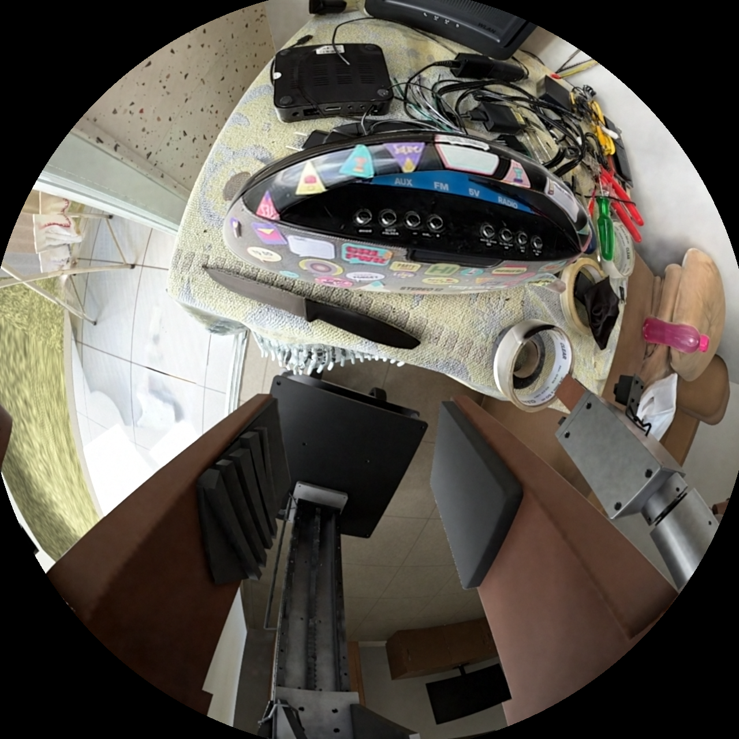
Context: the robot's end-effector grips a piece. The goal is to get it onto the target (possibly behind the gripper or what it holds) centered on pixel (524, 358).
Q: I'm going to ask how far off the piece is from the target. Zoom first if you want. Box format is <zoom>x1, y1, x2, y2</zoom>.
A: <zoom>450, 300, 580, 430</zoom>
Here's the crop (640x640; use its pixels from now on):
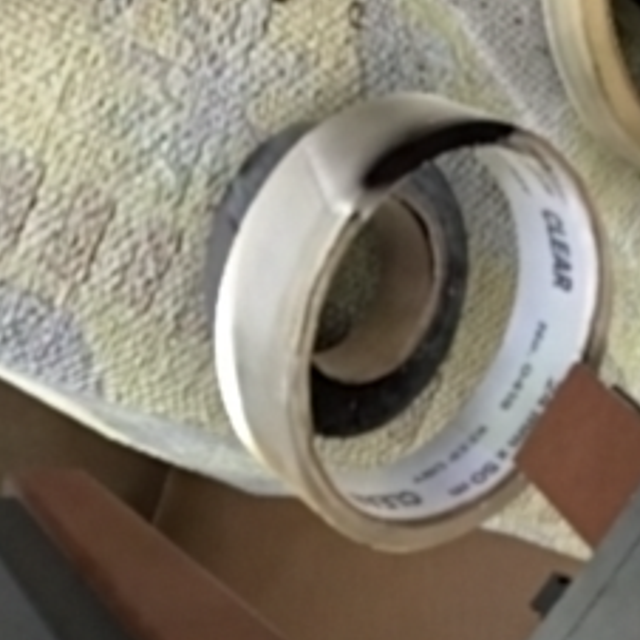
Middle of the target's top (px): (367, 287)
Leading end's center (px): (390, 299)
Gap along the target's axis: 8.2 mm
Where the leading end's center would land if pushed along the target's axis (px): (368, 291)
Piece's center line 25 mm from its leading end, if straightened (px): (462, 324)

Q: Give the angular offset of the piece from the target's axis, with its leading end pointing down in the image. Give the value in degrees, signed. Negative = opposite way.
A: -6

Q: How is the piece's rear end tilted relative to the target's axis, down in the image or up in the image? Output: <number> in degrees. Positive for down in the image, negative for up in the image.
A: 6

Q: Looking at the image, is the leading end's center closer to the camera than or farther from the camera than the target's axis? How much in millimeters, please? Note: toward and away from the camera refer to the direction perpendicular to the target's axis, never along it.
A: Farther, 0.5 mm

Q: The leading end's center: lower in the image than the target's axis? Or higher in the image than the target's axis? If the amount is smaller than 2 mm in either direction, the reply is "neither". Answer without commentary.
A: neither
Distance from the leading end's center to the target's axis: 1.0 mm
